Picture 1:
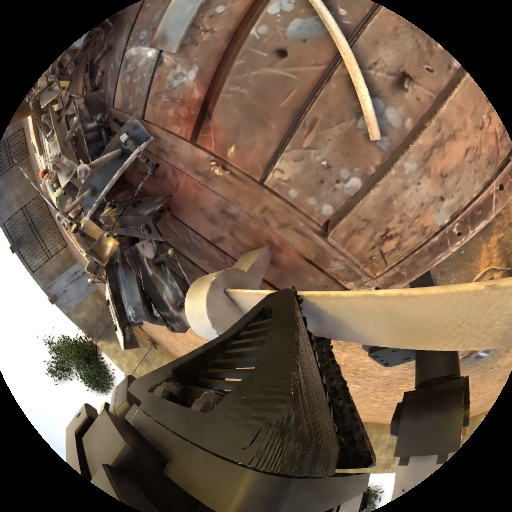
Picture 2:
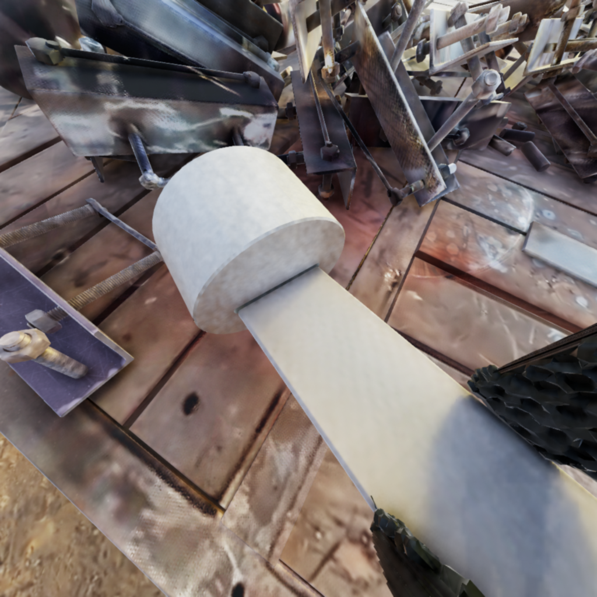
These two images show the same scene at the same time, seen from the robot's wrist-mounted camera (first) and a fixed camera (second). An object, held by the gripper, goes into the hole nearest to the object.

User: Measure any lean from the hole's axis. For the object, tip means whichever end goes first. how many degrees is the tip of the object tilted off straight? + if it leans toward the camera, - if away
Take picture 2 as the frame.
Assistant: -14°
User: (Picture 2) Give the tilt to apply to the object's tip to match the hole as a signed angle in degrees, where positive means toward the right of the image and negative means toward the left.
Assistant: +7°
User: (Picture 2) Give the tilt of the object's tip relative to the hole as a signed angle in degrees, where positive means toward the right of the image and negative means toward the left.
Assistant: -7°
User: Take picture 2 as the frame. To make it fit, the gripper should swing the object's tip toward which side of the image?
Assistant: Right
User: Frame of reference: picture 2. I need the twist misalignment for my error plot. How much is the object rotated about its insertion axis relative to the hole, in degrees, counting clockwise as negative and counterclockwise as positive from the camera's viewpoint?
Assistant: -5°
